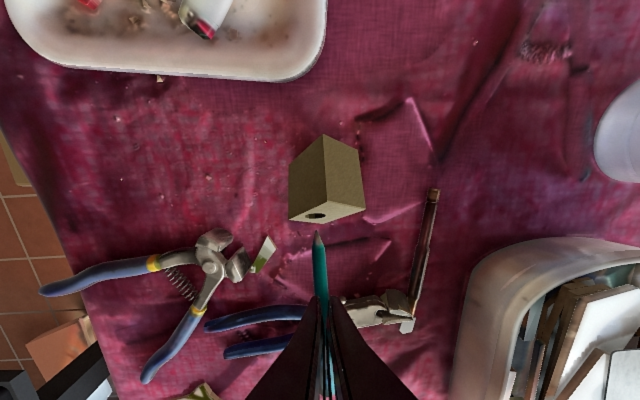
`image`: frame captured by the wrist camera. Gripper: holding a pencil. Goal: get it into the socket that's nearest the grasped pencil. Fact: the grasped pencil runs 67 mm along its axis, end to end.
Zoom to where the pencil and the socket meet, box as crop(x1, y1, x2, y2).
crop(270, 180, 380, 290)
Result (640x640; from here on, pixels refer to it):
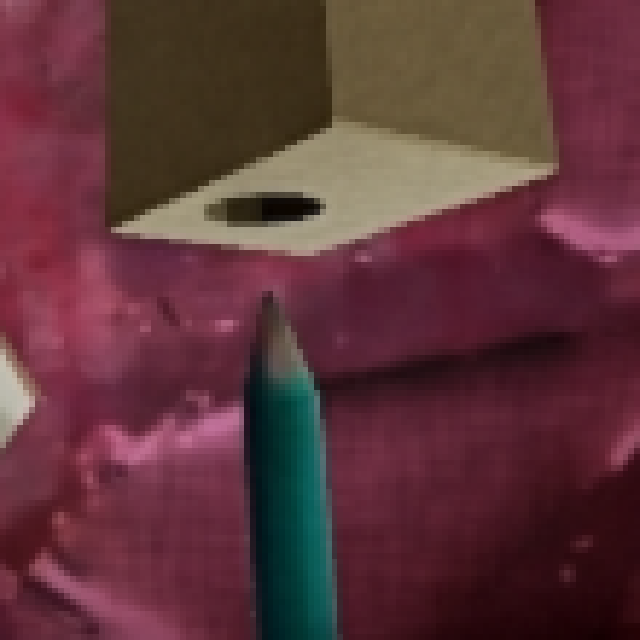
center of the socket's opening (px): [264, 210]
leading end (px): [269, 291]
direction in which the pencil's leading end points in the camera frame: [-0.07, -0.95, 0.29]
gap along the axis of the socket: 10 mm
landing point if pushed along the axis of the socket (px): [264, 188]
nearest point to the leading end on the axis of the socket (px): [268, 307]
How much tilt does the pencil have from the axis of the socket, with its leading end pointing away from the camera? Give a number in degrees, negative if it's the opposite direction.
-3.1
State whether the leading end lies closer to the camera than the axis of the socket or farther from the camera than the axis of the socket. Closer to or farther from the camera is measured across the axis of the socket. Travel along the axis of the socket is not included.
closer
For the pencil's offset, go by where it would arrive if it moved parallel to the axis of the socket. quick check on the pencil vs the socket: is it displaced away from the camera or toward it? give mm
toward the camera, 8 mm
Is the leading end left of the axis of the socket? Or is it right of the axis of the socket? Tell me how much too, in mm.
0 mm
